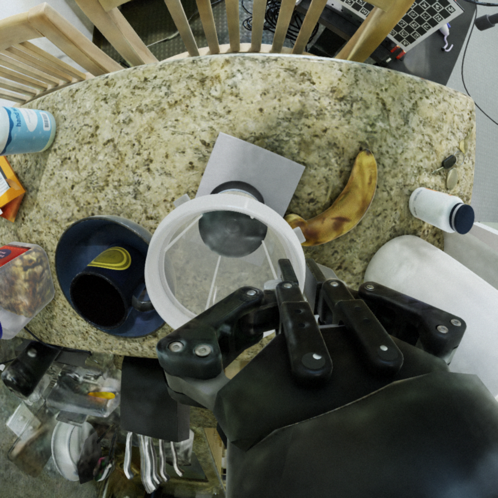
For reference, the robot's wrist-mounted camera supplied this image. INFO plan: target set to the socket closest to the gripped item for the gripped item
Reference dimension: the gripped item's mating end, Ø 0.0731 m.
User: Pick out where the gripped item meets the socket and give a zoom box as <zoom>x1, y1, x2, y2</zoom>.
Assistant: <zoom>120, 130, 300, 310</zoom>
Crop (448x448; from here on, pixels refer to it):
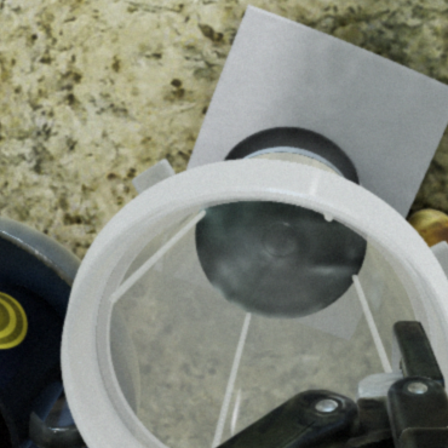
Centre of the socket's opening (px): [286, 203]
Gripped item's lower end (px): [283, 220]
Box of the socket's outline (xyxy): [210, 127, 363, 276]
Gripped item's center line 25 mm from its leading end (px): [281, 235]
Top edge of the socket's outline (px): [285, 126]
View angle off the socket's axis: 12 deg
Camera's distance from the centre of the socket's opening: 31.6 cm
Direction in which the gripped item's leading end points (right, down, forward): [-0.01, -0.37, 0.93]
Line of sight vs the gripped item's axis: 15 deg
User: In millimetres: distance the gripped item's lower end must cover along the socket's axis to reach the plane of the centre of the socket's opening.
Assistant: Hard to tell from nearly end-on: probably 0 to 28 mm. A look from the side would settle it.
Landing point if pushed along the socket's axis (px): [284, 212]
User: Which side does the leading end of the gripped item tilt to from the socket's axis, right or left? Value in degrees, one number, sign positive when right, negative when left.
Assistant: 0
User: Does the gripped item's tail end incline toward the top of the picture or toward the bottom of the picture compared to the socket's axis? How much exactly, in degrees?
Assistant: 1 deg down
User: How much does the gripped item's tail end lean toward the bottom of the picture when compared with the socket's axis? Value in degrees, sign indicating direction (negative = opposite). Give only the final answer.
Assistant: 1
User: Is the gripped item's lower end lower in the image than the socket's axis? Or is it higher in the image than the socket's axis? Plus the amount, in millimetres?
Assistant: 5 mm lower
